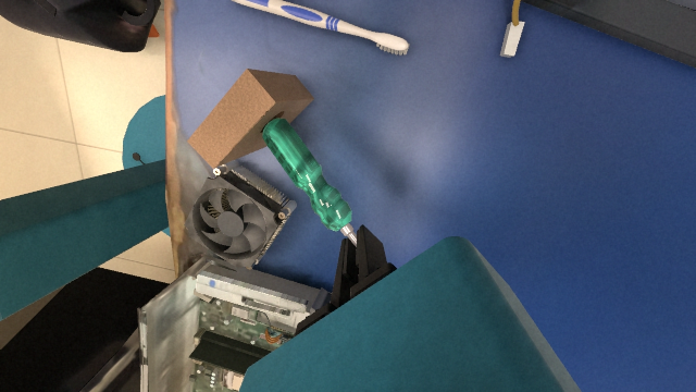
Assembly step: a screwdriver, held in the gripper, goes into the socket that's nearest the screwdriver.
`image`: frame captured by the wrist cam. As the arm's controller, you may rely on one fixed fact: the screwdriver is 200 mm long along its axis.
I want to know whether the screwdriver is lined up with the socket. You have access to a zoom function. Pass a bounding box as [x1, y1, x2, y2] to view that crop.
[220, 90, 340, 210]
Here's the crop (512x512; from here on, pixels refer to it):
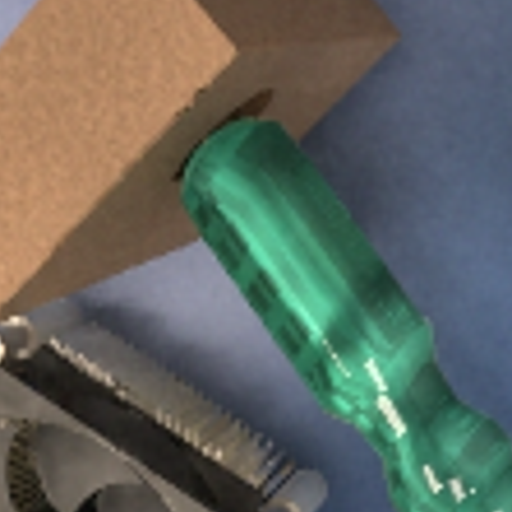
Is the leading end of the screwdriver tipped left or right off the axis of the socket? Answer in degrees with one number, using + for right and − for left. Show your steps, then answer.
Leading end at x=219, y=150
50 mm back along its center line: x=379, y=363
If it were straight, that would be at x=398, y=356
The difference has a component of 18.4 px left
At about 5.36 px/mm, that's 18.4 / 5.36 = 3.4 mm
Its rear end leans asin(3.4 / 50) = 4° that way, so its leading end points right
Answer: 4
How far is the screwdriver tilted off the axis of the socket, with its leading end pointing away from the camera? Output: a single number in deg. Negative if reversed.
14
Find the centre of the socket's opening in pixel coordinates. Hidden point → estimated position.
x=224, y=135
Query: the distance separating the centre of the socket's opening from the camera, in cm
23.2 cm
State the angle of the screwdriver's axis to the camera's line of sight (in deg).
65 deg
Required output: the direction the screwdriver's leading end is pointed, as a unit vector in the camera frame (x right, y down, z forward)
[-0.60, -0.79, 0.08]
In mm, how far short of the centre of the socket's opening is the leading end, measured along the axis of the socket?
1.9 mm
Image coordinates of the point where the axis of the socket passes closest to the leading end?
x=231, y=143
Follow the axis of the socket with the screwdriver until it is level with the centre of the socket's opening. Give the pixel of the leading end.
x=212, y=141
